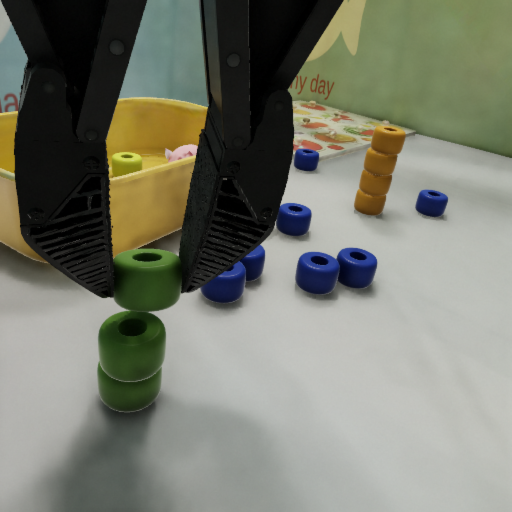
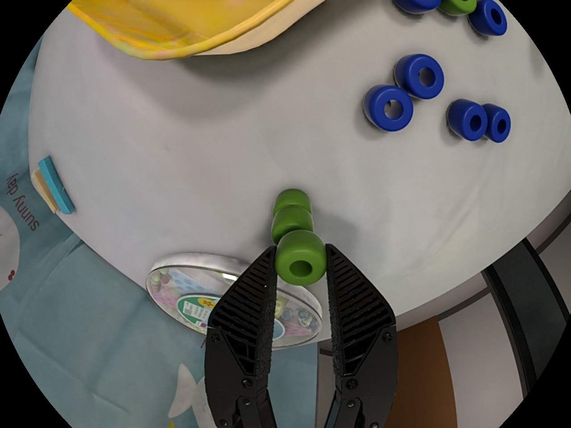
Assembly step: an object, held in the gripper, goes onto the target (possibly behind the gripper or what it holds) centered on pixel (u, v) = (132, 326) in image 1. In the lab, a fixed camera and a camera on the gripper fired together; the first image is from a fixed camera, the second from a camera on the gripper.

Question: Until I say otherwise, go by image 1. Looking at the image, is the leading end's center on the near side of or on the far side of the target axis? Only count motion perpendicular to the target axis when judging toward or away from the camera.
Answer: far side
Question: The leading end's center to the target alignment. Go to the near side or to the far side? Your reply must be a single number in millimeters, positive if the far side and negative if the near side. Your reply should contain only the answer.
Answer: -3.9
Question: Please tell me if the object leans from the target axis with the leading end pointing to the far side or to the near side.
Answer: near side
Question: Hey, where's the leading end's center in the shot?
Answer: [147, 300]
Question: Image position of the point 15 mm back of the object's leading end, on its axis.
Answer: [147, 266]
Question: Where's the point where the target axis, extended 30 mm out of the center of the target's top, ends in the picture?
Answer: [131, 265]
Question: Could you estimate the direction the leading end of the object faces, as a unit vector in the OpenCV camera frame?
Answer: [-0.07, 0.95, 0.30]
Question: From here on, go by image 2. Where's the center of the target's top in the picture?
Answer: [292, 239]
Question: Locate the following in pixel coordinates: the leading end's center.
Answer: [301, 247]
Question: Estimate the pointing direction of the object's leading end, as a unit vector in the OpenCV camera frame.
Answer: [0.08, -0.44, 0.89]
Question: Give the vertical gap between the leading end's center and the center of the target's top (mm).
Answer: 10.6 mm
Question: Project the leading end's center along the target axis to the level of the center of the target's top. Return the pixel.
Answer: [301, 235]
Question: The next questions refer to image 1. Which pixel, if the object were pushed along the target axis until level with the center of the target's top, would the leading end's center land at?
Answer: [147, 320]
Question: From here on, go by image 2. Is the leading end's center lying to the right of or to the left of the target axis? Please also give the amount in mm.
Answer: right, 6.0 mm
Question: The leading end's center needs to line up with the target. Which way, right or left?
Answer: left
